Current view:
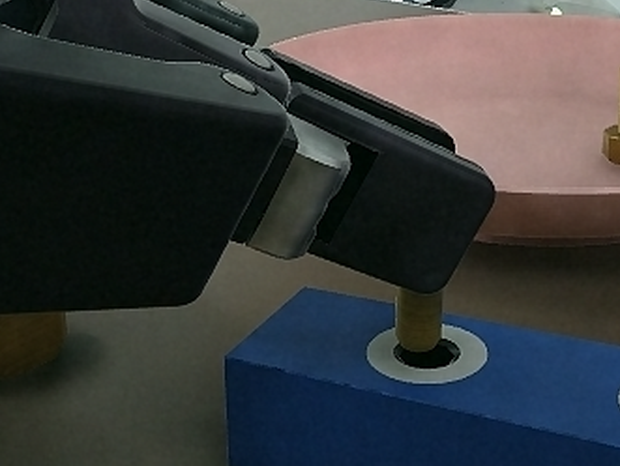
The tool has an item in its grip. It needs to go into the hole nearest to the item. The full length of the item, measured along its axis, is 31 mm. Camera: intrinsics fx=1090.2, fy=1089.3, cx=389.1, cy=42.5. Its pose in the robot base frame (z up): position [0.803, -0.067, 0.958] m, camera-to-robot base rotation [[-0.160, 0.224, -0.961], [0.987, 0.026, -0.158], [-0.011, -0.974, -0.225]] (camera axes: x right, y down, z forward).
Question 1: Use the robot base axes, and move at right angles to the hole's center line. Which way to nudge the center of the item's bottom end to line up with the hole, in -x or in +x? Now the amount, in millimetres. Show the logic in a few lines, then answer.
Move right ≈ 1.6 mm, along [-0.13, 0.99, 0.00]
Move away from the camera ≈ 0.8 mm, along [-0.99, -0.13, 0.00]
x: 1.6 × -0.13 + 0.8 × -0.99 = -1.0 mm
So: -x, 1.0 mm

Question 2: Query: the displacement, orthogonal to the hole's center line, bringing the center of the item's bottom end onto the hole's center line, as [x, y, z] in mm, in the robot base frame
[-1.0, 1.5, 0.0]

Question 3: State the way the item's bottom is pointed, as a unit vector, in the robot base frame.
[-0.06, -0.05, -1.00]

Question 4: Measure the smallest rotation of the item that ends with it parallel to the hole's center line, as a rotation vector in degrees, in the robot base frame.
[3, -4, 0]

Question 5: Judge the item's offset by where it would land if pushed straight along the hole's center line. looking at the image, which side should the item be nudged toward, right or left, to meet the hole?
right

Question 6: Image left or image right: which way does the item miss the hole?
Image left

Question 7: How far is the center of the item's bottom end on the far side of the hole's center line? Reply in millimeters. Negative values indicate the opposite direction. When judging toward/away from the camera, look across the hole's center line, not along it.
-0.8

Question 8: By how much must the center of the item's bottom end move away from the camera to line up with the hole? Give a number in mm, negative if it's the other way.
0.8

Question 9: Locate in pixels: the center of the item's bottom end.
(417, 343)

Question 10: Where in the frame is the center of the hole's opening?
(427, 351)

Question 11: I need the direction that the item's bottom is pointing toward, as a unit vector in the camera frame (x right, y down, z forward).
[-0.03, 0.96, 0.29]

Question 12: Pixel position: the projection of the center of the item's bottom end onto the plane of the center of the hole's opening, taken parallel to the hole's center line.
(417, 354)
